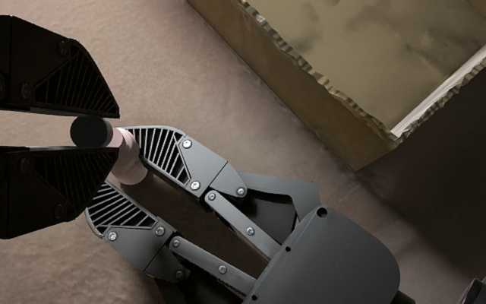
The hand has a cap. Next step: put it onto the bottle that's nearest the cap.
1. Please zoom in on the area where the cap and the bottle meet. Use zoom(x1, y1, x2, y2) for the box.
zoom(60, 90, 160, 190)
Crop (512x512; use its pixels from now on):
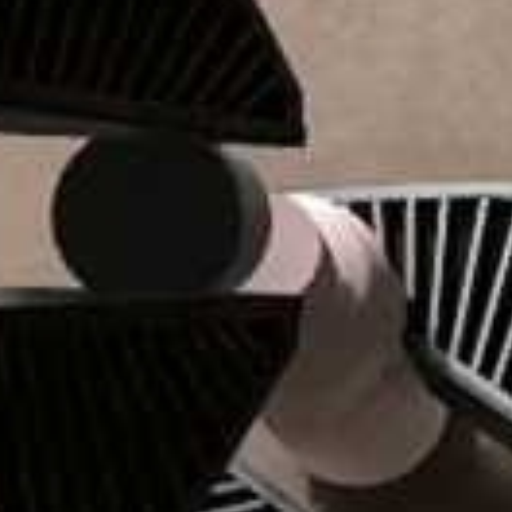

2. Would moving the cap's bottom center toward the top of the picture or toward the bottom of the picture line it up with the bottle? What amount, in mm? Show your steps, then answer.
Bottom at (185, 220), bottle at (257, 249)
Gap along the axis ≈ 14.1 mm
Pushed straight on, it lands at (217, 261)
Its miss has a component of 13.6 px toward the bottom of the picture
Scale that way ≈ 10.41 px/mm
Offset = 13.6 / 10.41 = 1.3 mm
Answer: 1.3 mm up

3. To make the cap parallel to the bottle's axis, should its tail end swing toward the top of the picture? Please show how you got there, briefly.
Bottom at (185, 220)
10 mm back along its center line: (158, 217)
If it were straight, that would be at (159, 186)
The difference has a component of 29.6 px toward the bottom of the picture
At about 11.62 px/mm, that's 29.6 / 11.62 = 2.5 mm
Its tail end leans asin(2.5 / 10) = 14° that way, so its bottom points toward the top of the picture
Answer: yes
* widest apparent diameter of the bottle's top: 127 px
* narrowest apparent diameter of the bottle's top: 117 px
